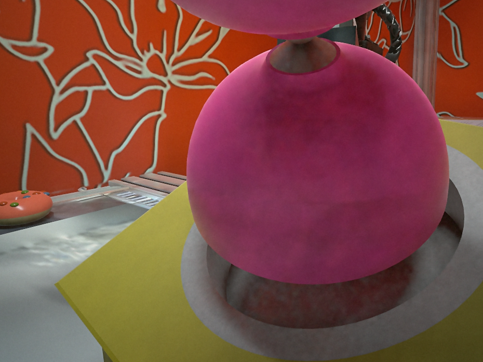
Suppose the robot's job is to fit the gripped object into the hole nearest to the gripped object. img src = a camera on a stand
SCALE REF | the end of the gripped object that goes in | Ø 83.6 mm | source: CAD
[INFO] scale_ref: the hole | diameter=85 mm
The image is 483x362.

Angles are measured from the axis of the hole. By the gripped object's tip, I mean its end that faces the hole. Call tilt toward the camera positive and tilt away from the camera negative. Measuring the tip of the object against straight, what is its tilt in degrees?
-8.2°

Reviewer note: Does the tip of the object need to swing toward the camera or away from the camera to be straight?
The tip needs to swing 8.2° toward the camera.

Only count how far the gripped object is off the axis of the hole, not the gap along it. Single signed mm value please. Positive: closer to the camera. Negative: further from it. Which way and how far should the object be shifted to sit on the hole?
8.5

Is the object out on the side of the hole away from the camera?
Yes

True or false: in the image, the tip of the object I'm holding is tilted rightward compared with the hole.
False

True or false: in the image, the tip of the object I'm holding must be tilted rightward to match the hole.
True
